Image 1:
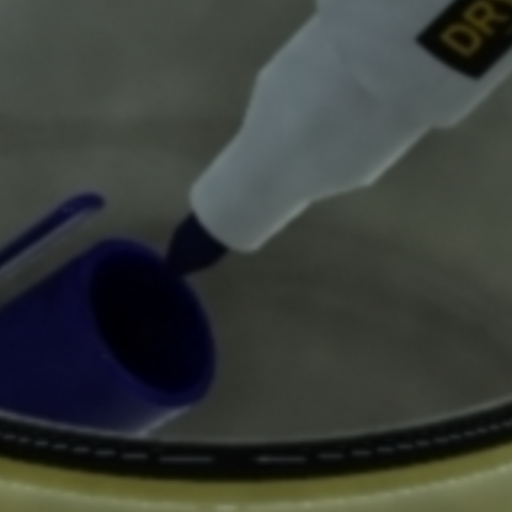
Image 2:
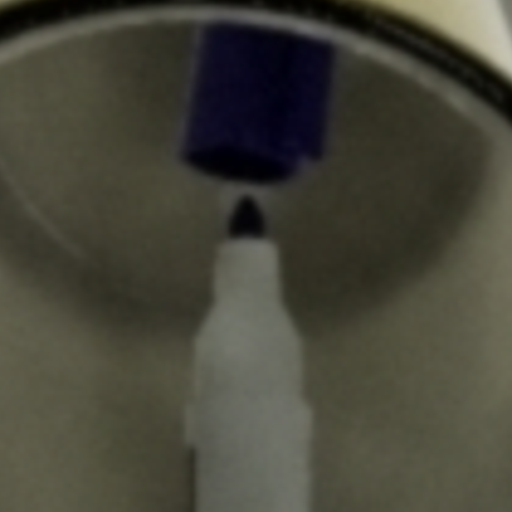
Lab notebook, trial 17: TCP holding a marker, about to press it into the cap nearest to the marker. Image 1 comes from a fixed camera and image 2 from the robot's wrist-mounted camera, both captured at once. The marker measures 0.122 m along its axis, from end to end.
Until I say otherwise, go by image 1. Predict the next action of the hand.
Tilt the marker's tail end 10° toward the bottom of the picture, pivoting on its leading end. Shift the marker 3 mm toward the bottom of the picture. Then push it straight in.
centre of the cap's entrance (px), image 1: (149, 321)
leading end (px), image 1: (170, 271)
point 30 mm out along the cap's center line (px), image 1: (416, 155)
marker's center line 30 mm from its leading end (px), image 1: (404, 40)
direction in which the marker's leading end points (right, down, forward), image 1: [-0.67, 0.61, 0.42]
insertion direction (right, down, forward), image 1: [-0.76, 0.46, 0.45]
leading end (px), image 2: (246, 195)
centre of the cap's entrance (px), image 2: (238, 165)
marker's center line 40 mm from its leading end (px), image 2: (249, 501)
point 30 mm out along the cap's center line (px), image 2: (205, 388)
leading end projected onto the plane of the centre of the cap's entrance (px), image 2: (251, 161)
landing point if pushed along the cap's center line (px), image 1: (131, 295)

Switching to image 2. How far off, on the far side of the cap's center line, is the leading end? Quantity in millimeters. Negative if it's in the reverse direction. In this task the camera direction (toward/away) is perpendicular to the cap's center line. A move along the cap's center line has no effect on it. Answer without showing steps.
-2

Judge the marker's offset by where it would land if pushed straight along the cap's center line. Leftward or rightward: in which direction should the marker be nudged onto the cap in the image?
Leftward

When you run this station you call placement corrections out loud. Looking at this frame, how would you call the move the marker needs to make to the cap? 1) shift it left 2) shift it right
1
